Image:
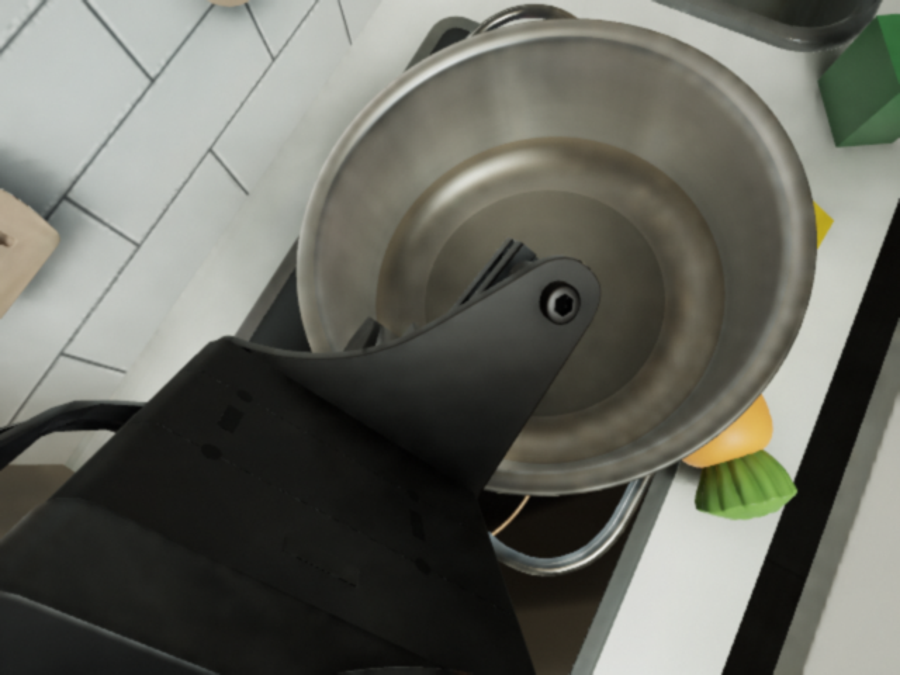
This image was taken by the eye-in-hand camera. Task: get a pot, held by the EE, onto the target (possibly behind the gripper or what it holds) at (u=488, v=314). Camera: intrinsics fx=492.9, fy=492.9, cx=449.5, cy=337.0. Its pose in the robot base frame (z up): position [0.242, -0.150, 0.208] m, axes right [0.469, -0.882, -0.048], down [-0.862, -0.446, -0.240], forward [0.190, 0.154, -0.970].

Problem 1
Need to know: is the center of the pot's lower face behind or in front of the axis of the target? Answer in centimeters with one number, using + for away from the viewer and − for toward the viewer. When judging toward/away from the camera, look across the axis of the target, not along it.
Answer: -0.4
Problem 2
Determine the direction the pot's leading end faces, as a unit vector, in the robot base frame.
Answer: [0.09, -0.16, -0.98]
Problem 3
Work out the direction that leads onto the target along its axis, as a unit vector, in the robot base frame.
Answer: [0.00, 0.00, -1.00]
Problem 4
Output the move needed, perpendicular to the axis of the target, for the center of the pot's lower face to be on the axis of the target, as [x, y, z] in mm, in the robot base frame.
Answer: [0.2, 17.5, 0.0]
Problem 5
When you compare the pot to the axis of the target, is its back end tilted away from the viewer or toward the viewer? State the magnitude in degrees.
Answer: 2.7° toward
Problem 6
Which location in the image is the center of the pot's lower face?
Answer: (538, 297)
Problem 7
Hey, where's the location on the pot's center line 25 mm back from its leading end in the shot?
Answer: (533, 271)
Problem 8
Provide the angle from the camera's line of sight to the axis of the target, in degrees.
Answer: 16.6
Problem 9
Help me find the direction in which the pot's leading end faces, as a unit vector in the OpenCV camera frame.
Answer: [0.23, 0.23, 0.95]
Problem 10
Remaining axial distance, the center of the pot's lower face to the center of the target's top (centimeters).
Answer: 4.8 cm
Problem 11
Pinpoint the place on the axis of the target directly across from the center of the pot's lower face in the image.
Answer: (492, 275)
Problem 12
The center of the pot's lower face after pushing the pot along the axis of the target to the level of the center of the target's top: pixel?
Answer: (524, 332)
